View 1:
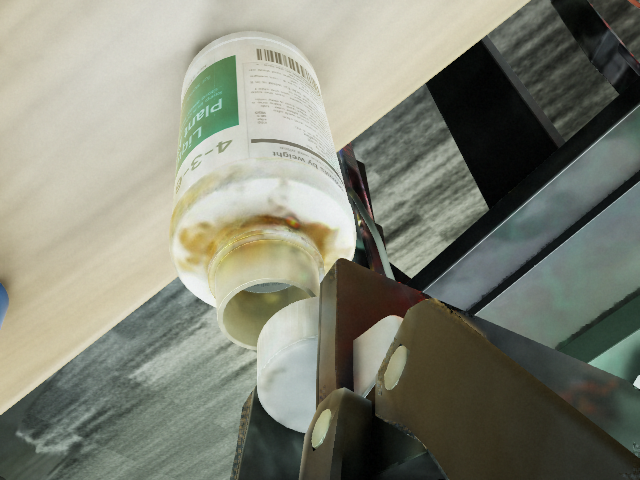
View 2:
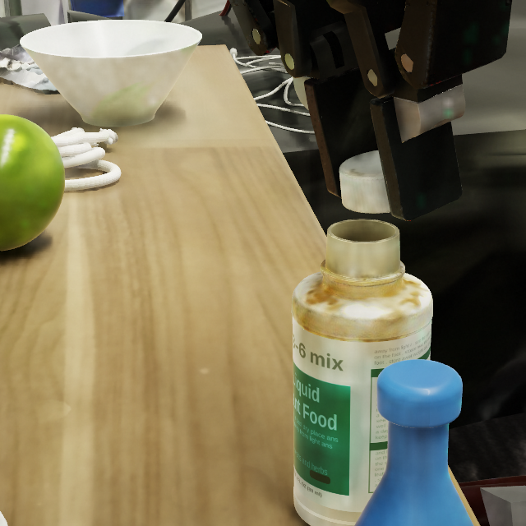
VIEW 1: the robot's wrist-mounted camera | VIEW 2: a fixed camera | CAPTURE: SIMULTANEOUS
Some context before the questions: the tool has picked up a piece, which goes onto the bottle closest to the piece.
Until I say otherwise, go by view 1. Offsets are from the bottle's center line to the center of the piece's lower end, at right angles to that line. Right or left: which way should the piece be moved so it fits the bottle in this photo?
left
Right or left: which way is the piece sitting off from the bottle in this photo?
right
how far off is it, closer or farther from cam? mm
farther, 3.0 mm
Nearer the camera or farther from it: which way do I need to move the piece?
Nearer the camera.
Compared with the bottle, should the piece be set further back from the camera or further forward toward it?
Further forward
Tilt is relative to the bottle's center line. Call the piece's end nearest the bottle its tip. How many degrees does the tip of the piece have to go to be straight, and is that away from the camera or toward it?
6°, toward the camera
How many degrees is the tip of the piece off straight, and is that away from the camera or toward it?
6°, away from the camera
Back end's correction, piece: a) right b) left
a
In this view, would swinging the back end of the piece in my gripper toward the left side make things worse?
Yes
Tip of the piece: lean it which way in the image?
Left
